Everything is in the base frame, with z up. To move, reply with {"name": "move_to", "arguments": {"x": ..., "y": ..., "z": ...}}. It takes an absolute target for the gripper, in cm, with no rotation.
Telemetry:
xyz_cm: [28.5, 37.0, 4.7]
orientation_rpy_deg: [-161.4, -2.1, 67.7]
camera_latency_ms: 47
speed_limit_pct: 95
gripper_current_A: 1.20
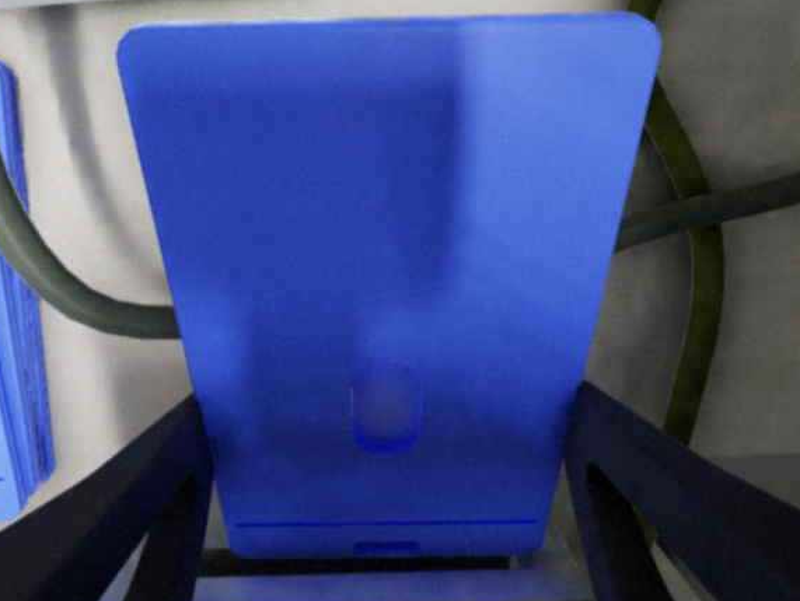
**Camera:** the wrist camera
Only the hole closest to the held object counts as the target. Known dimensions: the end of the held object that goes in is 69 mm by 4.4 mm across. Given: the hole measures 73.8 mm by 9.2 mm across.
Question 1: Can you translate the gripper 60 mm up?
{"name": "move_to", "arguments": {"x": 28.5, "y": 37.0, "z": 10.7}}
